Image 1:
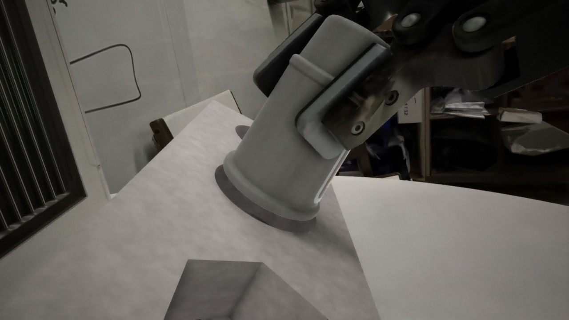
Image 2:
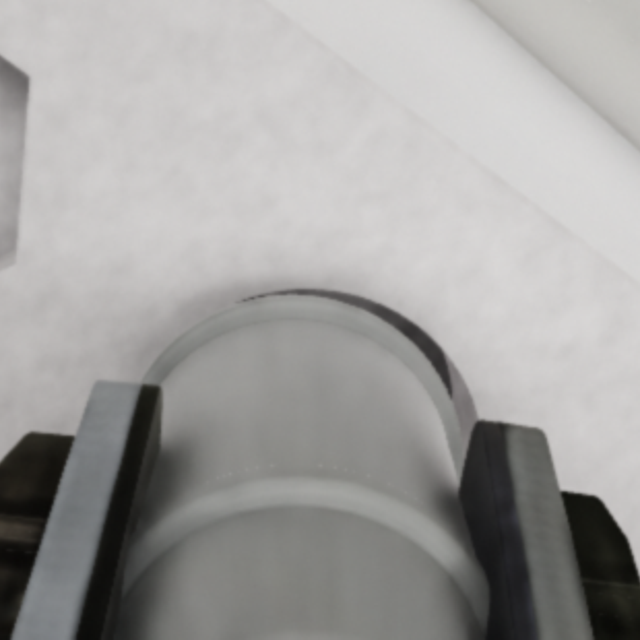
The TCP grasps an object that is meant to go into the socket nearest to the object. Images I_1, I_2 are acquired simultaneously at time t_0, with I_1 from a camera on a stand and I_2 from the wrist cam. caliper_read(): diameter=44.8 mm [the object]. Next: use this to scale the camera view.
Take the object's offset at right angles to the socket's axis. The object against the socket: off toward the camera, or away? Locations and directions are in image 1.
toward the camera

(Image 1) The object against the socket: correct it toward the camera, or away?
away
